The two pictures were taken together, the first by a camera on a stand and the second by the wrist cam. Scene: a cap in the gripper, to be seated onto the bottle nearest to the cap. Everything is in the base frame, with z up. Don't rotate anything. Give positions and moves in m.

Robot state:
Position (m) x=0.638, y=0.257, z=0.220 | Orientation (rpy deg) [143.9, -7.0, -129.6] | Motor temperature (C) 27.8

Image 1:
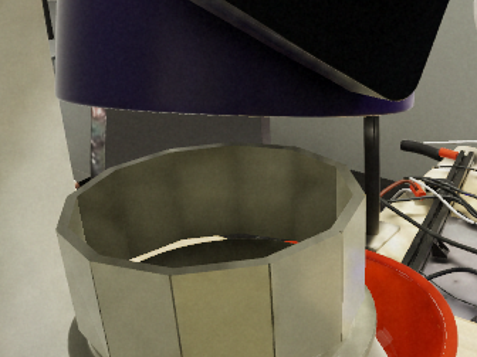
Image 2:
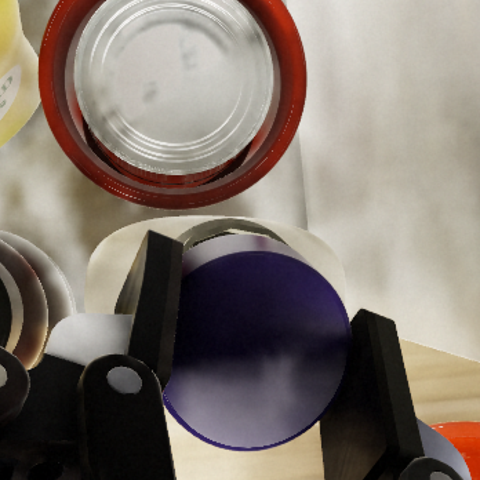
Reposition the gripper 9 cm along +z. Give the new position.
x=0.638, y=0.257, z=0.310
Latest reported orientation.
[143.9, -7.0, -129.6]
